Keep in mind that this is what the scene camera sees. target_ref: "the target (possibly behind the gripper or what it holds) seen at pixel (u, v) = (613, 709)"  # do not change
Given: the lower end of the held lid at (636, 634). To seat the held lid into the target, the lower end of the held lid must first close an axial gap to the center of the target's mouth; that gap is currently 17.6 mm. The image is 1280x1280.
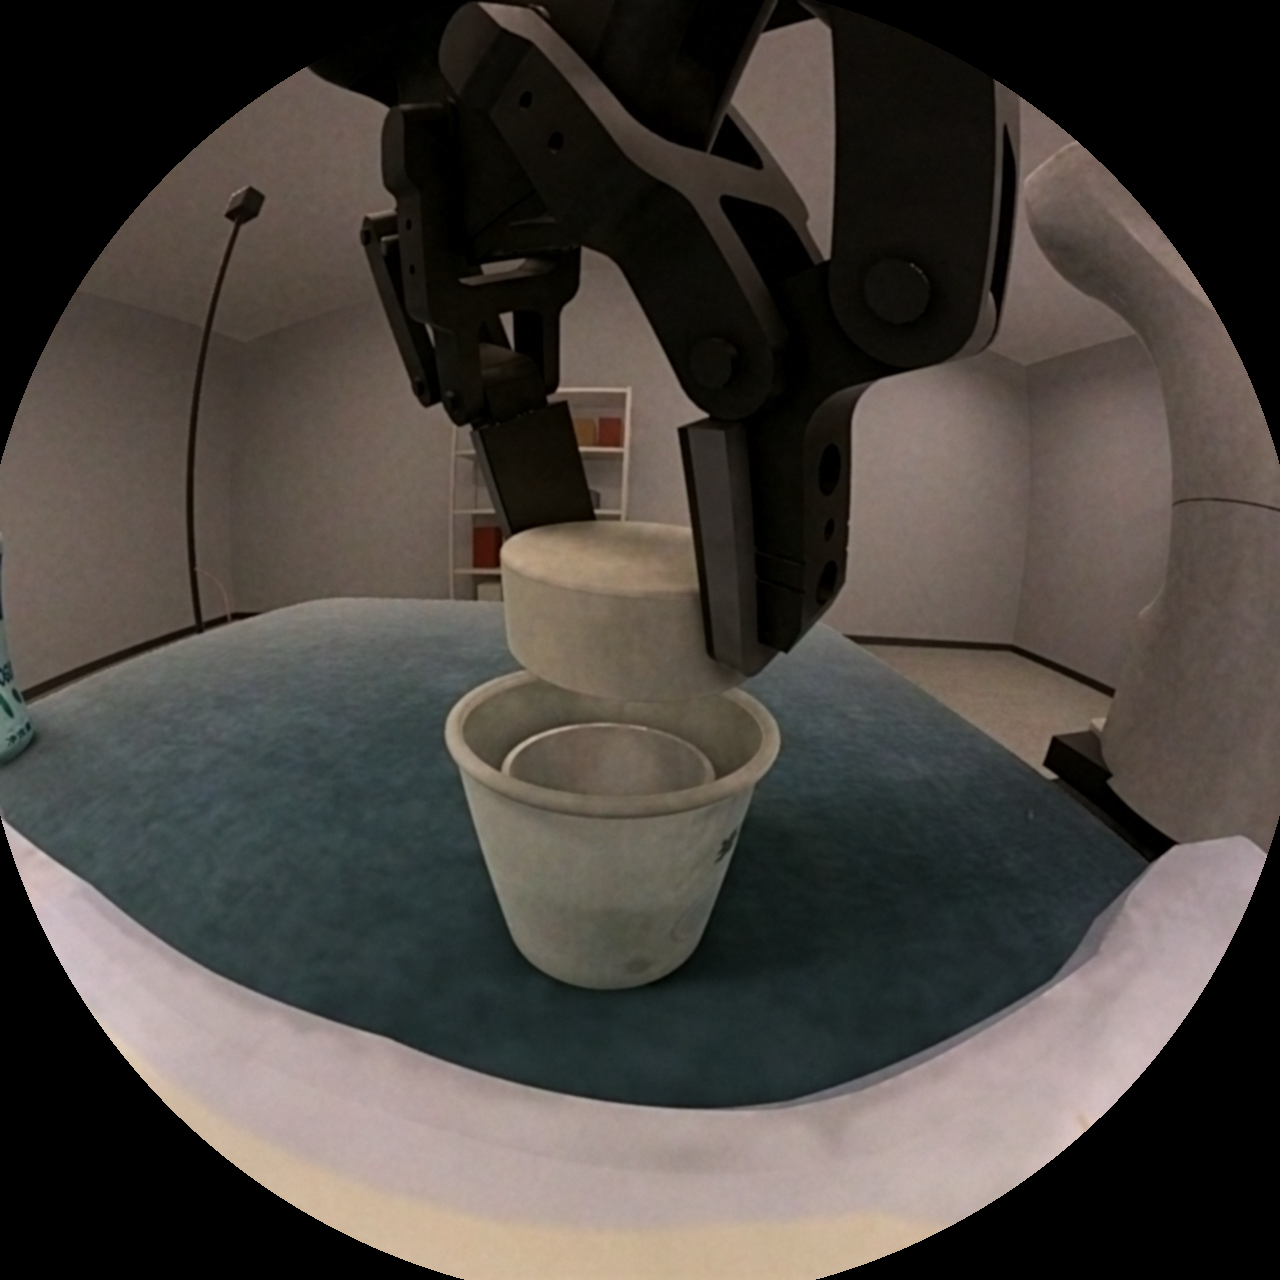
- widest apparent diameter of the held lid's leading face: 256 px
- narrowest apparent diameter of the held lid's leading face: 109 px
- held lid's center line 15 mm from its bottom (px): (641, 565)
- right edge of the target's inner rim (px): (761, 713)
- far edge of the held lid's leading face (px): (636, 593)
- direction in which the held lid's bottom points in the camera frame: [-0.07, 0.91, 0.41]
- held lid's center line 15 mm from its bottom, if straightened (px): (639, 562)
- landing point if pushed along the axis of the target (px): (633, 712)

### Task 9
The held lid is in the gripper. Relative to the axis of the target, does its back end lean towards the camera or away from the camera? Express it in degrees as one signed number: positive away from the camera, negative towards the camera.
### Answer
-10

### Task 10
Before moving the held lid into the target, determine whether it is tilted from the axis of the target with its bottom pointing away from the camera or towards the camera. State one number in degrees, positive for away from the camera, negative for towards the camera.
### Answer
10

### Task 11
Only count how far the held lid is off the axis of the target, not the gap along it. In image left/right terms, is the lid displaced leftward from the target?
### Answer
No

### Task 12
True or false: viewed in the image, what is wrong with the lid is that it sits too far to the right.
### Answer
True

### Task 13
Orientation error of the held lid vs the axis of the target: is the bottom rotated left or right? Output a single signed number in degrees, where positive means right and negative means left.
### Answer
-1
